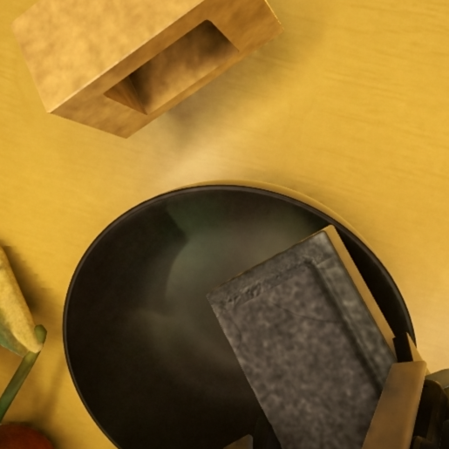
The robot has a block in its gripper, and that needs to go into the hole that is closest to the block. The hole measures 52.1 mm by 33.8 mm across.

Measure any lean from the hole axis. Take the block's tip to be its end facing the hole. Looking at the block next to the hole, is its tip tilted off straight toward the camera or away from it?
Its tip is tilted off toward the camera.

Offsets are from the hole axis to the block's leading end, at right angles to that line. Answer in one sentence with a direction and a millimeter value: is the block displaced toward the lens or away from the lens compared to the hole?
It is displaced 6.0 mm away from the lens.

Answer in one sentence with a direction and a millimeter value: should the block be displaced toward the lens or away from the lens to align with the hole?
It should be displaced 6.0 mm toward the lens.
